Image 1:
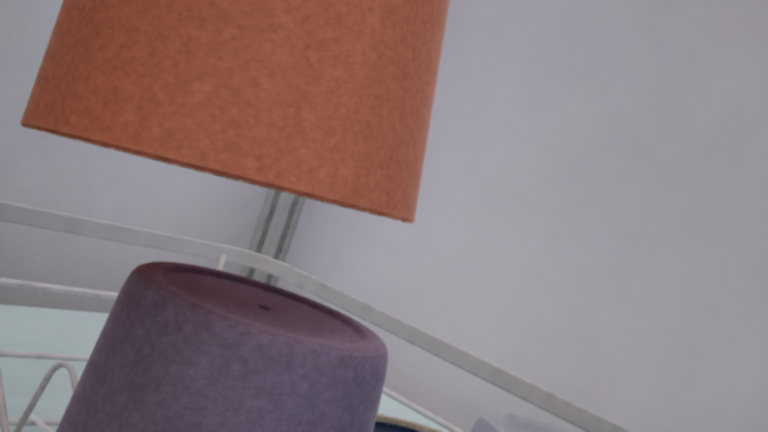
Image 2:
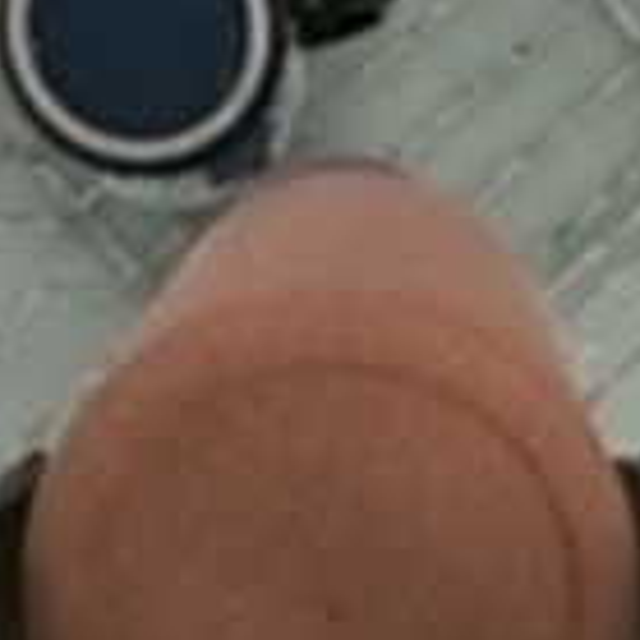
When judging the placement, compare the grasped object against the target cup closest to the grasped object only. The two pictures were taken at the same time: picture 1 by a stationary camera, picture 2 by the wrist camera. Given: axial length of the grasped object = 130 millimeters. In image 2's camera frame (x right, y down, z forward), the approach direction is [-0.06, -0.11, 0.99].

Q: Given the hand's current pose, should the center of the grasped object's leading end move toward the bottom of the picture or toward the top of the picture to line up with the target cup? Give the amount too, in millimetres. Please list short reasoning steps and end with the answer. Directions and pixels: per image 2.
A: Leading end at (351, 367), target cup at (354, 284)
Gap along the axis ≈ 23.9 mm
Pushed straight on, it lands at (346, 355)
Its miss has a component of 71.2 px toward the bottom of the picture
Scale that way ≈ 4.05 px/mm
Offset = 71.2 / 4.05 = 17.6 mm
Final answer: Up, 17.6 mm
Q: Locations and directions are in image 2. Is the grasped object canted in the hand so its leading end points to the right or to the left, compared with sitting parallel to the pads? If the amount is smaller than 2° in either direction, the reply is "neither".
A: neither
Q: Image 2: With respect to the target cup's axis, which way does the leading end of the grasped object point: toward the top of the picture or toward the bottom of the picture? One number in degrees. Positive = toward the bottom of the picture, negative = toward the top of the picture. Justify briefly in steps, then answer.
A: Leading end at (351, 367)
50 mm back along its center line: (346, 421)
If it were straight, that would be at (365, 400)
The difference has a component of 21.0 px toward the bottom of the picture
At about 5.56 px/mm, that's 21.0 / 5.56 = 3.8 mm
Its rear end leans asin(3.8 / 50) = 4° that way, so its leading end points toward the top of the picture
Final answer: -4
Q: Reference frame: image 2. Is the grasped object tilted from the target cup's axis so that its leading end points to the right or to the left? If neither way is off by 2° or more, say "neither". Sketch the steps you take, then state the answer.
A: Leading end at (351, 367)
50 mm back along its center line: (346, 421)
If it were straight, that would be at (365, 400)
The difference has a component of 19.1 px to the left
At about 5.61 px/mm, that's 19.1 / 5.61 = 3.4 mm
Its rear end leans asin(3.4 / 50) = 4° that way, so its leading end points to the right
Final answer: Right
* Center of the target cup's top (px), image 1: (265, 303)
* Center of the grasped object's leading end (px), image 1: (223, 177)
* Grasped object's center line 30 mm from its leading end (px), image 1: (256, 46)
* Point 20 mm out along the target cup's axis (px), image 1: (293, 219)
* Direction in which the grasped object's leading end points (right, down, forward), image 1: [-0.24, 0.97, 0.00]
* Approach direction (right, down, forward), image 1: [-0.32, 0.94, 0.05]
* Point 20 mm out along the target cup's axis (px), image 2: (359, 288)
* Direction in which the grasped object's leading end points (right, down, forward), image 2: [0.01, -0.19, 0.98]
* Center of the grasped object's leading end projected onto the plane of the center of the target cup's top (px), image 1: (190, 278)
